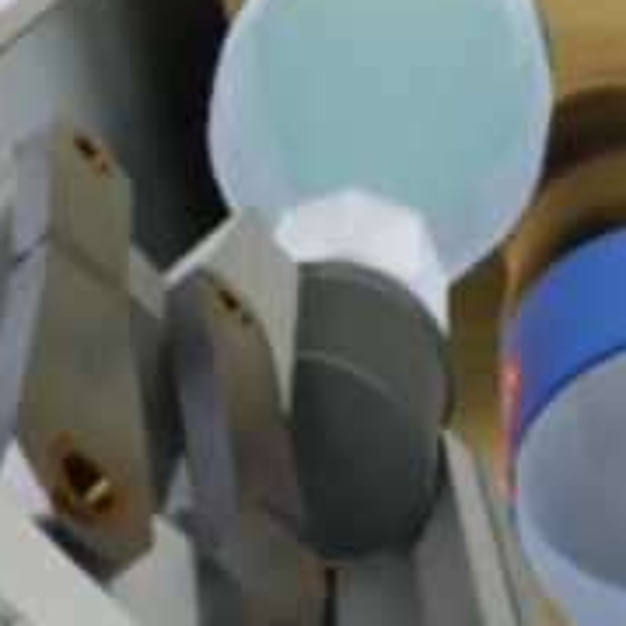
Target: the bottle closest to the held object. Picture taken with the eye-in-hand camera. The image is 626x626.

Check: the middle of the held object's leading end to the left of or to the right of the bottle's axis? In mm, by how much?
left, 0.8 mm
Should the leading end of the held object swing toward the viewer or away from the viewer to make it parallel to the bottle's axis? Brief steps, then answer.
Leading end at [330, 375]
20 mm back along its center line: [308, 442]
If it were straight, that would be at [317, 450]
The difference has a component of 6.1 px toward the viewer
At about 5.97 px/mm, that's 6.1 / 5.97 = 1.0 mm
Its back end leans asin(1.0 / 20) = 3° that way, so its leading end points away from the viewer
Final answer: toward
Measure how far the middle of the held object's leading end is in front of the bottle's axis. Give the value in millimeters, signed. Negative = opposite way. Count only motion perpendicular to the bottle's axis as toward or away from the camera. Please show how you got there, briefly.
Leading end at [330, 375], bottle at [342, 338]
Gap along the axis ≈ 3.0 mm
Pushed straight on, it lands at [332, 365]
Its miss has a component of 27.7 px away from the viewer
Scale that way ≈ 5.59 px/mm
Offset = 27.7 / 5.59 = 5.0 mm
Final answer: -5.0
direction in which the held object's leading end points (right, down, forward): [0.22, -0.40, 0.89]
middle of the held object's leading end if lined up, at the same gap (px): [340, 348]
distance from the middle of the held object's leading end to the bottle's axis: 5.0 mm
